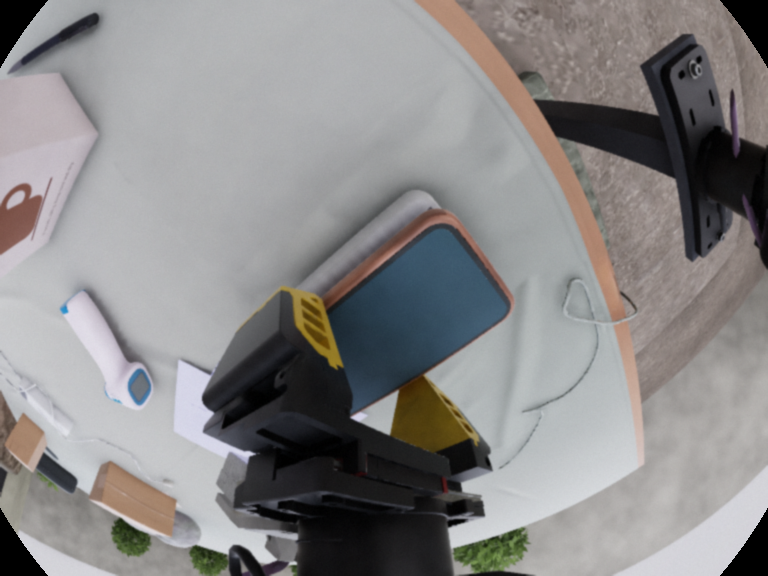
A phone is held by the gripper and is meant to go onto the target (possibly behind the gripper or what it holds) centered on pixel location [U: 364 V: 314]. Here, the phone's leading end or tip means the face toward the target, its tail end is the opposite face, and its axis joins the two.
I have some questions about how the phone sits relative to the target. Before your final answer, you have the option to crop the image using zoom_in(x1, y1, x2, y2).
zoom_in(230, 90, 600, 460)
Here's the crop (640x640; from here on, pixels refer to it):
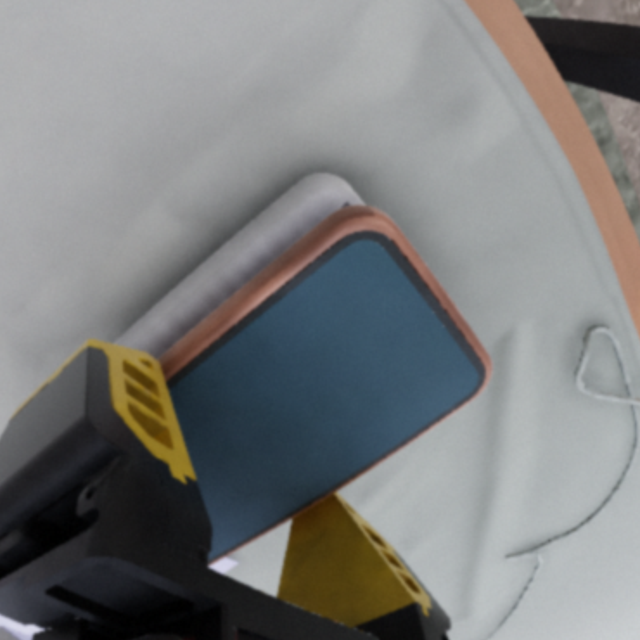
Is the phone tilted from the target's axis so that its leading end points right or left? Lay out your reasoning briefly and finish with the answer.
Leading end at (234,436)
10 mm back along its center line: (236,458)
If it were straight, that would be at (234,458)
The difference has a component of 2.0 px right
At about 3.15 px/mm, that's 2.0 / 3.15 = 0.6 mm
Its tail end leans asin(0.6 / 10) = 3° that way, so its leading end points left
Final answer: Left
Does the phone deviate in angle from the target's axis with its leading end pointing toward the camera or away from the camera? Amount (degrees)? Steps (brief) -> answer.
If it were straight, the phone would be seen about 44° from end-on
It's seen about 45° from end-on
Its tail end leans 45 - 44 = 1° away from the camera, so its leading end points toward the camera
Final answer: 1° toward
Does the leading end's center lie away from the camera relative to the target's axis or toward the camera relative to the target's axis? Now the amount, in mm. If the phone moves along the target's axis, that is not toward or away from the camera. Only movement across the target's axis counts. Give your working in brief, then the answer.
Leading end at (234,436), target at (232,388)
Gap along the axis ≈ 14.8 mm
Pushed straight on, it lands at (234,407)
Its miss has a component of 19.0 px away from the camera
Scale that way ≈ 2.22 px/mm
Offset = 19.0 / 2.22 = 8.6 mm
Final answer: 8.6 mm away
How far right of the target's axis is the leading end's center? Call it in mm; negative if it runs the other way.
0.6
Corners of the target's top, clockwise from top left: (45,437), (338,188), (448,327), (165,516)
